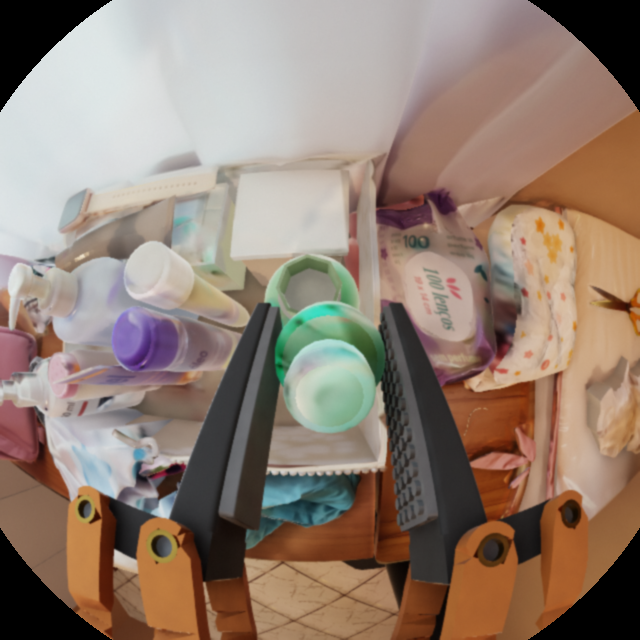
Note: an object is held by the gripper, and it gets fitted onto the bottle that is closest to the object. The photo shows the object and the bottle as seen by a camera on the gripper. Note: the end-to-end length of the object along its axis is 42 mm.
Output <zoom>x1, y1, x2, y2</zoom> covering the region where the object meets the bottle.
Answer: <zoom>190, 220, 510, 540</zoom>
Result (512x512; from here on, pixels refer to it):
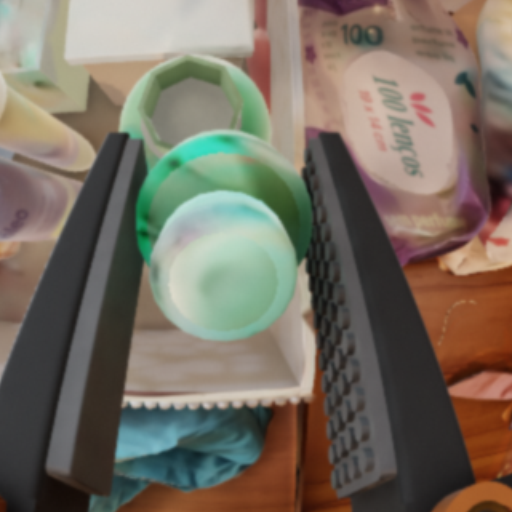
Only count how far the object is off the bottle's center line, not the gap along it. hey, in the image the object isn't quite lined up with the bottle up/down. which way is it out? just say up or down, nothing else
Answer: down
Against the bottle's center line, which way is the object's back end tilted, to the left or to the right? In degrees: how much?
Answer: 1 deg left
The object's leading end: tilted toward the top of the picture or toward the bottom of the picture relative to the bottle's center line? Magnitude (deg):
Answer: 15 deg up
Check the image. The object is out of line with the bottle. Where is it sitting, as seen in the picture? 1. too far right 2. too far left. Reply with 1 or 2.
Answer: 1
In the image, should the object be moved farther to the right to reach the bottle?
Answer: No
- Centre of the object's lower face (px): (223, 205)
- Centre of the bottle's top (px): (190, 104)
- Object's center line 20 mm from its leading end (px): (223, 232)
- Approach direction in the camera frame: [0.01, 0.14, 0.99]
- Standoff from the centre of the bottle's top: 1.41 cm
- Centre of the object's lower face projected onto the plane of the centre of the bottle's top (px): (222, 207)
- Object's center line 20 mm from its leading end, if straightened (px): (226, 201)
